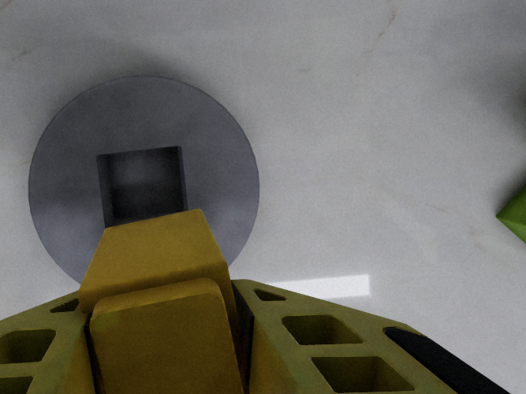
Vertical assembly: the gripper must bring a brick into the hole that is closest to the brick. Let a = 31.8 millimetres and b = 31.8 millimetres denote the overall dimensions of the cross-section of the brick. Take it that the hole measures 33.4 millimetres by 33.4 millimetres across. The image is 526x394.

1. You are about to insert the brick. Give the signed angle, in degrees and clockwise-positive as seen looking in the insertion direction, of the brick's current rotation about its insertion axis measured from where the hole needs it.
-6°
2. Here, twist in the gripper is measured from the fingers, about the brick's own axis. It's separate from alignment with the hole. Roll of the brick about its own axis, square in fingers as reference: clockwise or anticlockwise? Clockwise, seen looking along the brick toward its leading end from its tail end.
anticlockwise
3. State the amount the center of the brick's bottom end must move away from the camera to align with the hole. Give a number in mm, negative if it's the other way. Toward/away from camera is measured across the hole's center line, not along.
-18
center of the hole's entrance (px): [143, 192]
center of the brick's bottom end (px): [162, 264]
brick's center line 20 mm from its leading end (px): [164, 298]
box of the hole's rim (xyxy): [95, 145, 190, 238]
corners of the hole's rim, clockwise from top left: [95, 155], [181, 145], [190, 229], [106, 238]
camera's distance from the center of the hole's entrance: 13.4 cm
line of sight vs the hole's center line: 12°
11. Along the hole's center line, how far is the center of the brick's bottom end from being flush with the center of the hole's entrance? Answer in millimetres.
Hard to tell when looking along the axis: about 13 to 28 mm. A side view would help.
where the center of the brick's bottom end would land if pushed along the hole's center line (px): [161, 237]
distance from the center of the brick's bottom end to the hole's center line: 19 mm
